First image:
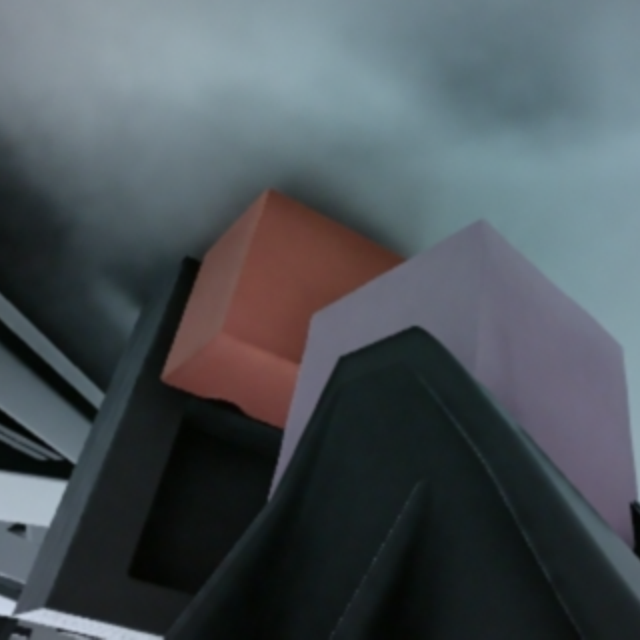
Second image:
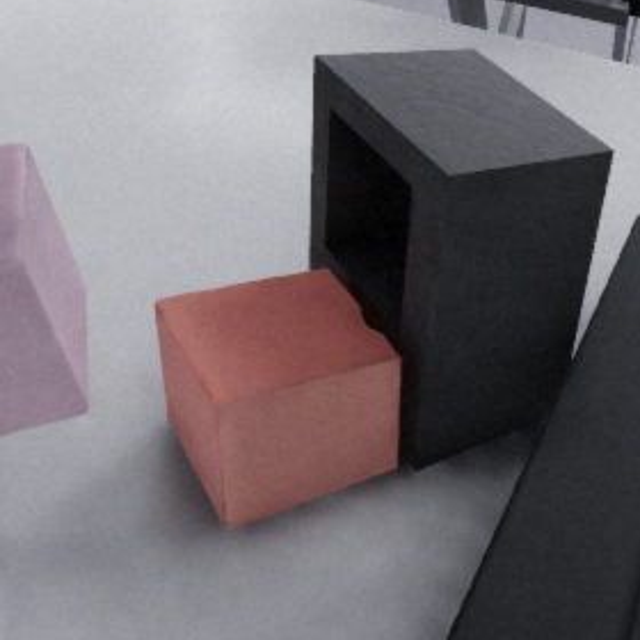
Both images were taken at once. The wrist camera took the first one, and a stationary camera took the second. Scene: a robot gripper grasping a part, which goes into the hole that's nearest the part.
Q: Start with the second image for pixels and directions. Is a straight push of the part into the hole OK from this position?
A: No. Swing the part's rear end 16 degrees to the near side, pivoting on its leading end. Twist it 3 degrees counterclockwise, as seen from its rear end. Then slide it straight in.

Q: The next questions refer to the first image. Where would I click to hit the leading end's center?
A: [375, 458]

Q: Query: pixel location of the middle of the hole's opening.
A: [246, 509]

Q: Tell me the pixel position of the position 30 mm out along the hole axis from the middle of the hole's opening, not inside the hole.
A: [311, 484]

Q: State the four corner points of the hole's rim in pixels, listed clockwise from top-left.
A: [190, 396], [344, 455], [304, 625], [125, 576]

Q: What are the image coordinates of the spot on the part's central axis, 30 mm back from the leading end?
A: [536, 396]

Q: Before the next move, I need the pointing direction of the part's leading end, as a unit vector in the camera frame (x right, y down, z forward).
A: [-0.73, 0.40, 0.55]

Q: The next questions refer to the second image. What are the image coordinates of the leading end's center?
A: [59, 275]

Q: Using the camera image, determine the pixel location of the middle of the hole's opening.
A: [364, 219]

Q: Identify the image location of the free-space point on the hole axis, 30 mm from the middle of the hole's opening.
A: [207, 247]

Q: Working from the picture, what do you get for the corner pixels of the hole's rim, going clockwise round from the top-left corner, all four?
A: [329, 106], [412, 186], [399, 334], [324, 246]

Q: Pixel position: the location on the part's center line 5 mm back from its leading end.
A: [22, 282]

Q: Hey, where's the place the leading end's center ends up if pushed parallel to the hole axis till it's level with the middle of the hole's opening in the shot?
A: [365, 220]

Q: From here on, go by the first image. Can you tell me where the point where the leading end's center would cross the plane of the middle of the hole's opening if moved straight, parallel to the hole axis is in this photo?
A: [244, 508]

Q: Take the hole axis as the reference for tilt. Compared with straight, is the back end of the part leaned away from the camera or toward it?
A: Away from the camera

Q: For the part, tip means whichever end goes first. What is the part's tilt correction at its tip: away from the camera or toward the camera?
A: The tip needs 16° away from the camera.
